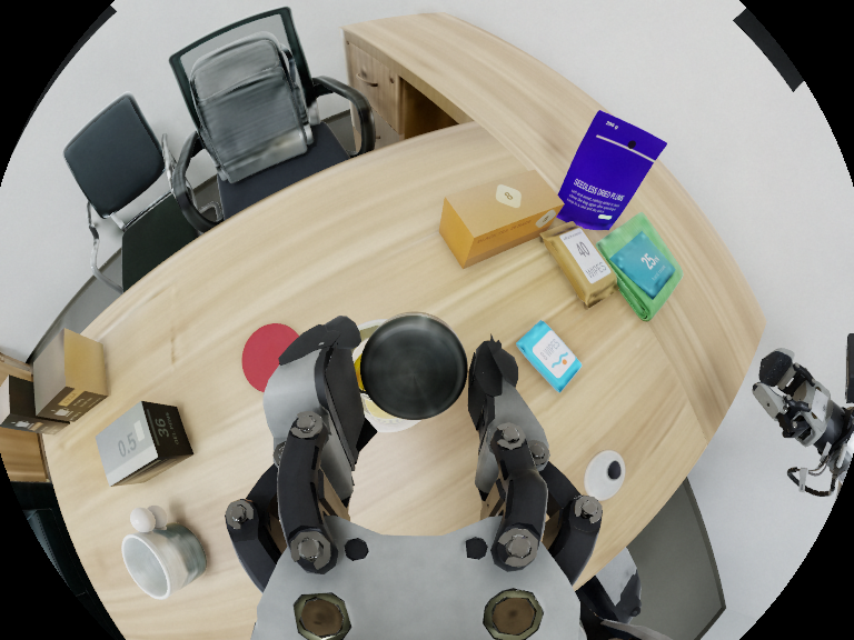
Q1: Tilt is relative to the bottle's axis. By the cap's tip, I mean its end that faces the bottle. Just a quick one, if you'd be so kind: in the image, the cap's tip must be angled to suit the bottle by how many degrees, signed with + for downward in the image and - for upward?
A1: +25°
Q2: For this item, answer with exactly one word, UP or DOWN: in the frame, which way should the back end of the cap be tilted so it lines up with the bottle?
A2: UP
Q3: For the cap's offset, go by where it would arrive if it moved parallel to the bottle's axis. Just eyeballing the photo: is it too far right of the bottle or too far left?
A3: It's too far right.
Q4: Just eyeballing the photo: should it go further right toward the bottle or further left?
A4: It should go further left.
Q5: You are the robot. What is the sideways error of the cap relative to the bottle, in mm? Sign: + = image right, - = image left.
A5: +16.6 mm
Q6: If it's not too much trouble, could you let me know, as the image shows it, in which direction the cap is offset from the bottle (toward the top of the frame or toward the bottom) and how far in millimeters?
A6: Toward the bottom of the frame, 2.4 mm
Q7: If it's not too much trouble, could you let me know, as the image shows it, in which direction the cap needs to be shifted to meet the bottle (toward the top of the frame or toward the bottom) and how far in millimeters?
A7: Toward the top of the frame, 2.4 mm
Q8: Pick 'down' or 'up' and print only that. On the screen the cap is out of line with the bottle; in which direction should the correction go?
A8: up
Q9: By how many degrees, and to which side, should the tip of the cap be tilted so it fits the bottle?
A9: 2° to the left
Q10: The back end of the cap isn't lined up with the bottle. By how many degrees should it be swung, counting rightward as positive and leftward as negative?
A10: +2°
